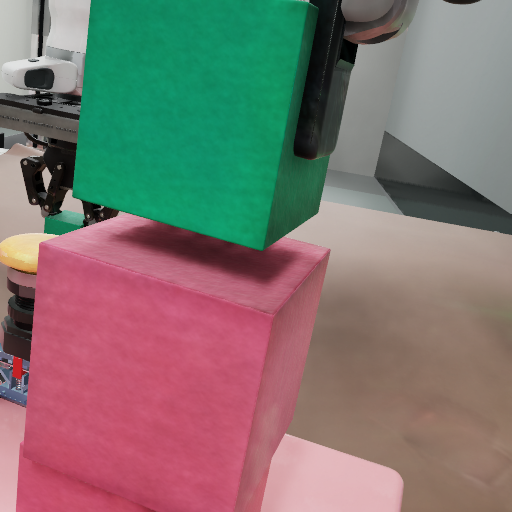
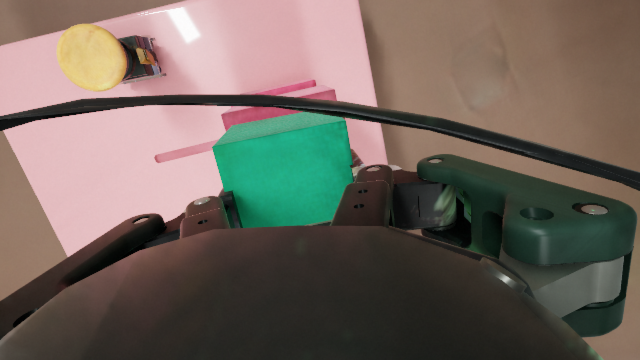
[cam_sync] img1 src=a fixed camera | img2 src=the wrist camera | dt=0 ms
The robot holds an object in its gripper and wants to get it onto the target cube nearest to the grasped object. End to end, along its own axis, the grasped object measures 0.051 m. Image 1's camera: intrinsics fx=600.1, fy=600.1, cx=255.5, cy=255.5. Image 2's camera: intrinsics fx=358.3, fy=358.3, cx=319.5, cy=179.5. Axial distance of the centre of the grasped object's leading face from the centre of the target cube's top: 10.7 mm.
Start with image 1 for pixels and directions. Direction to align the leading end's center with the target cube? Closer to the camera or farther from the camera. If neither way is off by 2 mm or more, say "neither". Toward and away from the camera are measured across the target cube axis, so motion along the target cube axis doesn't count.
neither
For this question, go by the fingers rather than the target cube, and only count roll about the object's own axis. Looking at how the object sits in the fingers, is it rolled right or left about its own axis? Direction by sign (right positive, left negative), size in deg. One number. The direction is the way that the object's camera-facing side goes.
-1
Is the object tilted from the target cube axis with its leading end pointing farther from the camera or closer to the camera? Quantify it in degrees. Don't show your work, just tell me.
0 degrees
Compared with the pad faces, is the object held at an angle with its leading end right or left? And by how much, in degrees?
2 degrees left
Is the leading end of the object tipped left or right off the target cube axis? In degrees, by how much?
1 degree left
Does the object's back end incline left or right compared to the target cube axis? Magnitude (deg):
1 degree right
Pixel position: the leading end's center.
(206, 206)
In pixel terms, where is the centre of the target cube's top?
(201, 244)
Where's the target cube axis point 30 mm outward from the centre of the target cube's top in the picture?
(217, 133)
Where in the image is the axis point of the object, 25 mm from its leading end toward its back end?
(221, 110)
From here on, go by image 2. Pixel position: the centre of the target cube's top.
(291, 157)
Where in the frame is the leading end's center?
(291, 162)
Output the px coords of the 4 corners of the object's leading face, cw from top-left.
(231, 125), (331, 106), (346, 197), (254, 215)
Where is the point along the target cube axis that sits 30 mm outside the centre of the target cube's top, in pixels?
(291, 173)
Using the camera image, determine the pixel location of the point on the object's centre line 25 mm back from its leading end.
(292, 177)
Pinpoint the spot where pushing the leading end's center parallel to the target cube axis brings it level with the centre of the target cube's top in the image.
(291, 158)
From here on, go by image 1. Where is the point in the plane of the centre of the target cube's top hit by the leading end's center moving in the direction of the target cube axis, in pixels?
(201, 244)
